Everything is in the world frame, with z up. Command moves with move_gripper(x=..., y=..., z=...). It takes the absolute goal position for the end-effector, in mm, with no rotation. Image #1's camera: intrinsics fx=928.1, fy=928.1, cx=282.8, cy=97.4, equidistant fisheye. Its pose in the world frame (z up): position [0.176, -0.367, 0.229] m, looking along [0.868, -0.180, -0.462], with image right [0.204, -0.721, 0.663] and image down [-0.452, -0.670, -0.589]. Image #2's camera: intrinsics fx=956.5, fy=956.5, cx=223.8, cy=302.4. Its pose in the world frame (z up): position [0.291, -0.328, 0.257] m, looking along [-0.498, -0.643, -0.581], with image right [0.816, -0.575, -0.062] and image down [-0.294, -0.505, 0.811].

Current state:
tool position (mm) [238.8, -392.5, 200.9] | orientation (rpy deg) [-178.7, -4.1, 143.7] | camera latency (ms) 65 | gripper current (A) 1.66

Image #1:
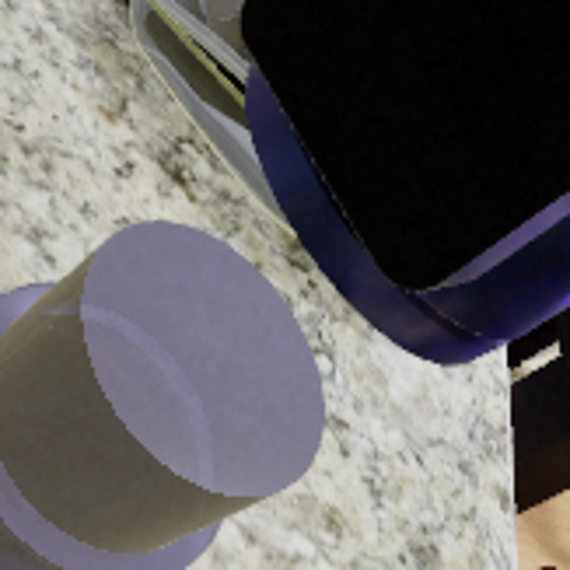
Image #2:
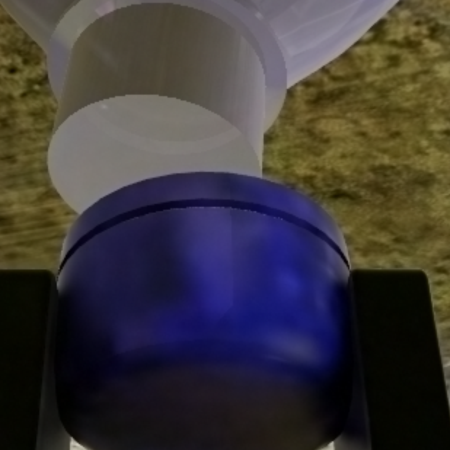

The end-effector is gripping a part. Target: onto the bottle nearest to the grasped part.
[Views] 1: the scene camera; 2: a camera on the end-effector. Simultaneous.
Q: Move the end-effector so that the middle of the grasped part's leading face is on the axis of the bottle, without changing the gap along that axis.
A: move_gripper(x=230.4, y=-391.5, z=200.9)
